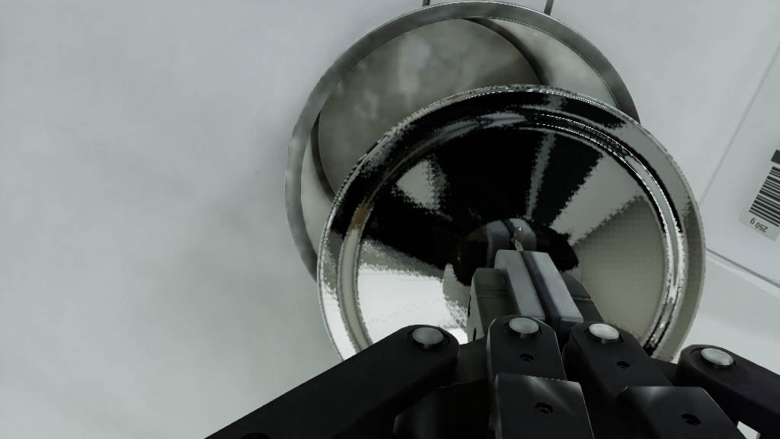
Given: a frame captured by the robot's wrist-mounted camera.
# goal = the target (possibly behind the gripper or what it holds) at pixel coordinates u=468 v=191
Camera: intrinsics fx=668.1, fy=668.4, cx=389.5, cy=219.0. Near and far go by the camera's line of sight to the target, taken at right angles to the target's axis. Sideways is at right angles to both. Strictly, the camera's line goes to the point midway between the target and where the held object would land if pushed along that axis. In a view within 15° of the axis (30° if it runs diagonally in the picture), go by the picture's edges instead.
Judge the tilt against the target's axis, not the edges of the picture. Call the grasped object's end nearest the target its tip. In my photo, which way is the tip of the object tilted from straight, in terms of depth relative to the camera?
Away from the camera
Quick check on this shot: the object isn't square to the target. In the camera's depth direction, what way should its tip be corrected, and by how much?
Toward the camera, 4.4°
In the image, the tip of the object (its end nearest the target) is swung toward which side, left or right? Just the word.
right
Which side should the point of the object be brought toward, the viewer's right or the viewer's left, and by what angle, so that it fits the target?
The viewer's left, 2.6°
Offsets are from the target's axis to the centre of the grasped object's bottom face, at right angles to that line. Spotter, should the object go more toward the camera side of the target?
Yes
